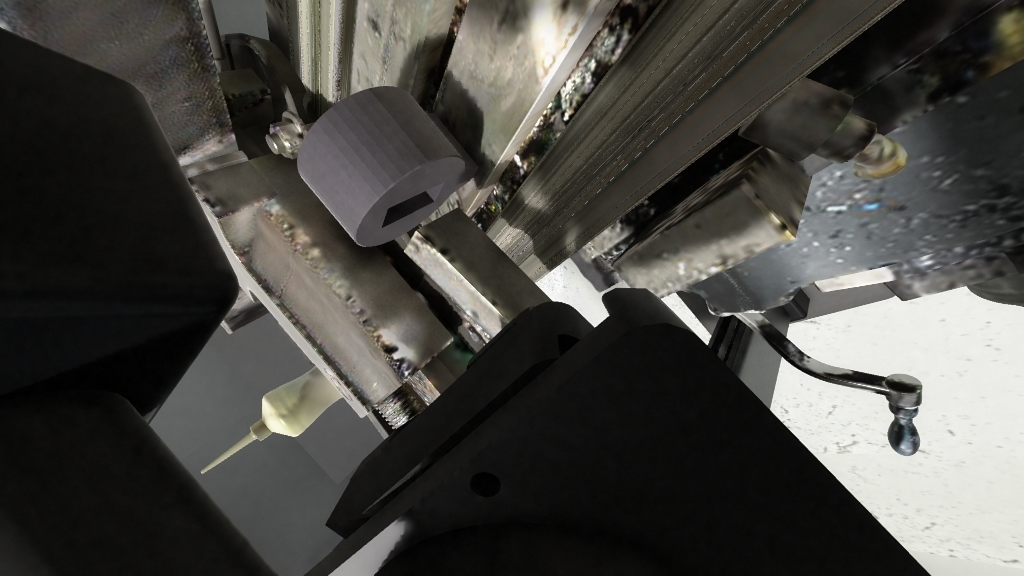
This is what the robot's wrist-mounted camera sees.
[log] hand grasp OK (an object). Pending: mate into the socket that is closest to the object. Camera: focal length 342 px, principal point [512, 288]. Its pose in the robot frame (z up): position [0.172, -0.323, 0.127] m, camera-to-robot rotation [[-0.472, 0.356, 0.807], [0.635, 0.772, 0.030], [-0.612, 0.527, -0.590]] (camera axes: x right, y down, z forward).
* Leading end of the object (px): [432, 227]
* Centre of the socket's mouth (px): [413, 204]
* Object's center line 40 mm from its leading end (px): [496, 291]
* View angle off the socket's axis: 71.4 degrees
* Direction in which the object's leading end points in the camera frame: [-0.71, -0.70, -0.04]
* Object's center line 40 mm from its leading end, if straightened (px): [489, 297]
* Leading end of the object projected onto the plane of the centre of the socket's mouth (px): [410, 201]
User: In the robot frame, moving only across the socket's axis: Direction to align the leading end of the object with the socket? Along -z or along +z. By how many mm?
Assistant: -z, 3.5 mm
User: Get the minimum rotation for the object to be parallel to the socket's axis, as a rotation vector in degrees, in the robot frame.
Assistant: [5, 0, -3]
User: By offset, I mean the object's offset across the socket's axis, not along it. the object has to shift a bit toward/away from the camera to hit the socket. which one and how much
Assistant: away, 6.0 mm
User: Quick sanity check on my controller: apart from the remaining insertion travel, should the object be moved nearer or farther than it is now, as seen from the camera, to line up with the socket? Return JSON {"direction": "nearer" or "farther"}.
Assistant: {"direction": "farther"}
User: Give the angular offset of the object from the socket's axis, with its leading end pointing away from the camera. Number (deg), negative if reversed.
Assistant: -0.5
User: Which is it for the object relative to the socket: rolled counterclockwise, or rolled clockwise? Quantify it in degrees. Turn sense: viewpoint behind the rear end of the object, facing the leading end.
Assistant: Clockwise, 12.7 degrees
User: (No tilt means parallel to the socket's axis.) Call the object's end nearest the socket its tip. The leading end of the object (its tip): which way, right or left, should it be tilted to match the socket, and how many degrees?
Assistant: Right, 5.7°
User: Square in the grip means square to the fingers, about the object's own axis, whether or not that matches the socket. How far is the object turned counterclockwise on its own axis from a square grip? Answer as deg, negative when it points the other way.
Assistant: 25.4
